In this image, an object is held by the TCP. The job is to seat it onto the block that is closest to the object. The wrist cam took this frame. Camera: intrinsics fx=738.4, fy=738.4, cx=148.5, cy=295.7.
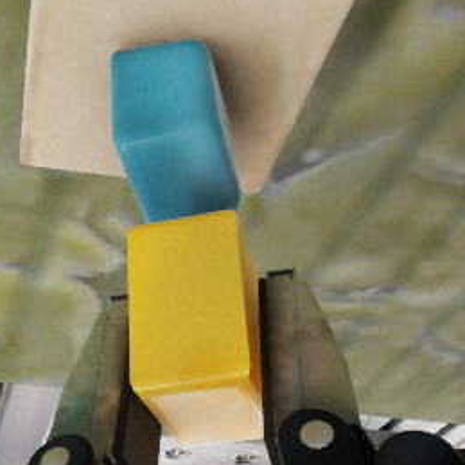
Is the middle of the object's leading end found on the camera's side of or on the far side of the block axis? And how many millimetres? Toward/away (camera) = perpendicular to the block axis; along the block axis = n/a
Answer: Far side, 5.2 mm

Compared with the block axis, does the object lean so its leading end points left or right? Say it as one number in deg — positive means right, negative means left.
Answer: 2

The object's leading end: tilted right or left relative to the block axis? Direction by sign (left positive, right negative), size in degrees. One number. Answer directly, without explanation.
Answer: -2

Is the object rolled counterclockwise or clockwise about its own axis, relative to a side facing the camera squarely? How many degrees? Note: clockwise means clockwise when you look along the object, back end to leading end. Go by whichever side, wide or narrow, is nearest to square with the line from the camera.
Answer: Counterclockwise, 11°

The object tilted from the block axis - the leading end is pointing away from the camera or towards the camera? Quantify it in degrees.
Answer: Towards, 7°

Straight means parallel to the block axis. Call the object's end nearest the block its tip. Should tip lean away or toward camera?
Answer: away

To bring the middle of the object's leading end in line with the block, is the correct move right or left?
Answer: Left

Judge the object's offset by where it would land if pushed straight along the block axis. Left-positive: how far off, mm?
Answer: -1.4 mm

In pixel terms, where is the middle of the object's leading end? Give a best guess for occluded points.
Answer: (198, 260)

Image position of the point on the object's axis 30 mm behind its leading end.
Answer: (209, 411)

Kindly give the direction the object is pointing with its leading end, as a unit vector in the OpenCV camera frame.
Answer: [-0.03, -0.89, 0.46]

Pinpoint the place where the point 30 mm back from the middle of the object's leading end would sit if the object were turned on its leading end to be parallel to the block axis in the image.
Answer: (215, 402)

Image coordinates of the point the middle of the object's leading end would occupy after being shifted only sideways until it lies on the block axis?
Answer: (189, 244)

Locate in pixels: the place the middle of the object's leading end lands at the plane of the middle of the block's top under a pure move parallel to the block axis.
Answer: (192, 208)

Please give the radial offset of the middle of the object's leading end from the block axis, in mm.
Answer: 5.4 mm
